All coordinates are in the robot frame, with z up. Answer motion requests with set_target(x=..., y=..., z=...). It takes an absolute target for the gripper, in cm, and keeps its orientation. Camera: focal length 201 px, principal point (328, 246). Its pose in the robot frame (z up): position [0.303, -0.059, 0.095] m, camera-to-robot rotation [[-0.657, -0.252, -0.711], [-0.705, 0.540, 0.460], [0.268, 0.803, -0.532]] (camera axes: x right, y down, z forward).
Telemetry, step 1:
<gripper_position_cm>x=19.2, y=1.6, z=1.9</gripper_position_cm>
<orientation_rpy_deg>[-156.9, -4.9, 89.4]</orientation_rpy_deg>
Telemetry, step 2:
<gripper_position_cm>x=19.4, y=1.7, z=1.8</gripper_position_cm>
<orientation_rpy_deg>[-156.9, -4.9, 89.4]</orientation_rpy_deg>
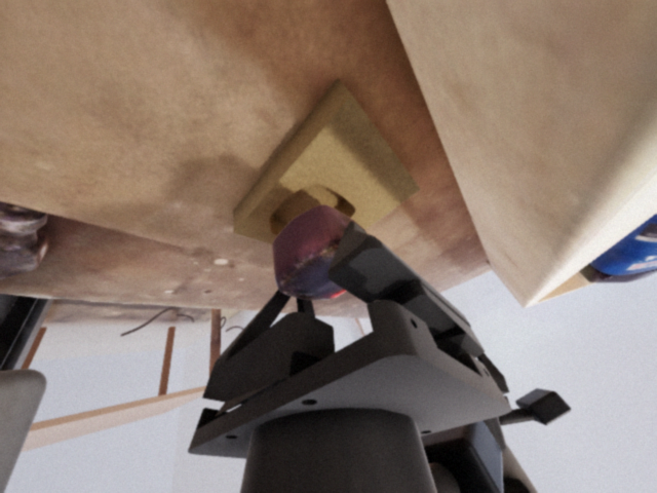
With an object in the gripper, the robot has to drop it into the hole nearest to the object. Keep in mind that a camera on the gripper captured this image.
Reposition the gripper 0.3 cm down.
set_target(x=19.4, y=1.7, z=1.5)
